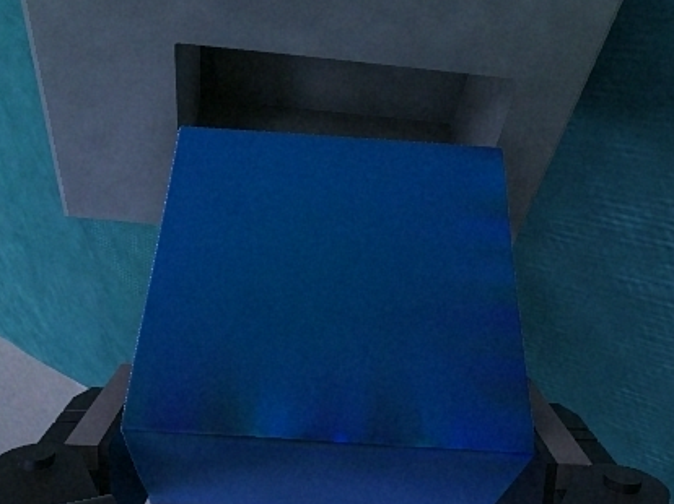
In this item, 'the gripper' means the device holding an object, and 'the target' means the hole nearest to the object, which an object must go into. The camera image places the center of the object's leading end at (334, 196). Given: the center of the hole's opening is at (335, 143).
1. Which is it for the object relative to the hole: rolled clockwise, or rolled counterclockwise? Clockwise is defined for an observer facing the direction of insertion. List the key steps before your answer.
Across its leading end, its midline runs from (186, 187) to (481, 206)
Matched to the hole, that would run from (186, 183) to (480, 209)
So it's rolled about 2° counterclockwise
Answer: Counterclockwise

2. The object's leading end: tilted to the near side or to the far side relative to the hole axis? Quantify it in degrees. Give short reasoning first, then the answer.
If it were straight, the object would be seen about 45° from end-on
It's seen about 51° from end-on
Its back end leans 51 - 45 = 6° to the far side, so its leading end points to the near side
Answer: Near side, 6 degrees

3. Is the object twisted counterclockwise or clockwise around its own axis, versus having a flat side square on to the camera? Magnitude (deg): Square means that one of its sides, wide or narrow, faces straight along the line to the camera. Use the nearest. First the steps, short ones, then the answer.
Across its leading end, its midline runs from (186, 187) to (481, 206)
Square to the camera, that would run from (187, 192) to (483, 200)
So it's rolled about 4° clockwise
Answer: Clockwise, 4 degrees

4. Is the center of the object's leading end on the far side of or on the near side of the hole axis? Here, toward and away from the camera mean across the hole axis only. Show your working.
Leading end at (334, 196), hole at (335, 143)
Gap along the axis ≈ 10.0 mm
Pushed straight in, it lands at (335, 164)
Its miss has a component of 20.9 px to the far side
Scale that way ≈ 3.42 px/mm
Offset = 20.9 / 3.42 = 6.1 mm
Answer: Far side

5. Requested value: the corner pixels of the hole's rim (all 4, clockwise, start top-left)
(174, 42), (520, 78), (466, 226), (180, 198)

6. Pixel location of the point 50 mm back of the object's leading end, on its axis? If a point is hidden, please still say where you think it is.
(328, 414)

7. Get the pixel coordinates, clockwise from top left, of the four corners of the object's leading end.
(179, 124), (504, 145), (462, 256), (192, 239)

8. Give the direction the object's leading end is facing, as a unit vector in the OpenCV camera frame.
[0.04, -0.83, 0.55]
